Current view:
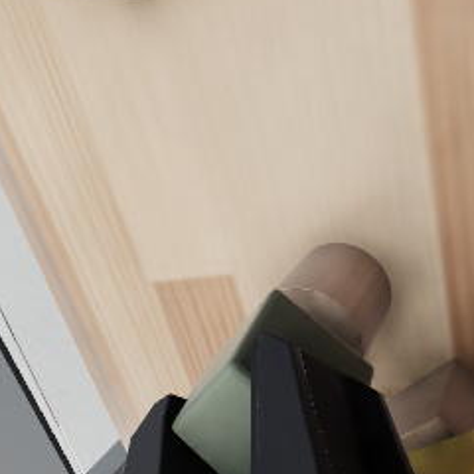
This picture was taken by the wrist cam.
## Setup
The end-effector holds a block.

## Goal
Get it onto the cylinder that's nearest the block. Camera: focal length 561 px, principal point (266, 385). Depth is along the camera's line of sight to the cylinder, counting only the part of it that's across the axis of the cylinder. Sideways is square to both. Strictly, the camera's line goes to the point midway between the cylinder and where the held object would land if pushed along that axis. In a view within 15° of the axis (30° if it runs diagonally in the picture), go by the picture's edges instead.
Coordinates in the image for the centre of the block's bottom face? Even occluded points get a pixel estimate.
(290, 364)
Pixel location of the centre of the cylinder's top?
(303, 345)
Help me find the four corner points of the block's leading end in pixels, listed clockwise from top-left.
(274, 285), (379, 369), (302, 431), (208, 360)
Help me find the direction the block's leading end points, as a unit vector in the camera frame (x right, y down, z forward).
[0.27, -0.60, 0.76]
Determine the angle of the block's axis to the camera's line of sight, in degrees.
38 degrees
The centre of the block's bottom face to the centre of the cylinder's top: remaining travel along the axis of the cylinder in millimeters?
9 mm
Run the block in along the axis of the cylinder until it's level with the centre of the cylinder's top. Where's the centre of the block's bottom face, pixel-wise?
(304, 344)
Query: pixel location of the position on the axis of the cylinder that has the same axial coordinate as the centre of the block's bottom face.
(289, 365)
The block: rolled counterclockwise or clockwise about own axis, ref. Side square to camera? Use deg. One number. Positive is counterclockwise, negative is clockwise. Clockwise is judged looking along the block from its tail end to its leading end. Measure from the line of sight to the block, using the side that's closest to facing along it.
-19
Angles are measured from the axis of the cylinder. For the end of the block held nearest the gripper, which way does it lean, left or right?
right
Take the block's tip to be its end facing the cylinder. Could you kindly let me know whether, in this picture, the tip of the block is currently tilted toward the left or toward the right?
The tip is tilted toward the left.
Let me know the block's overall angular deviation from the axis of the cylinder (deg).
8 degrees
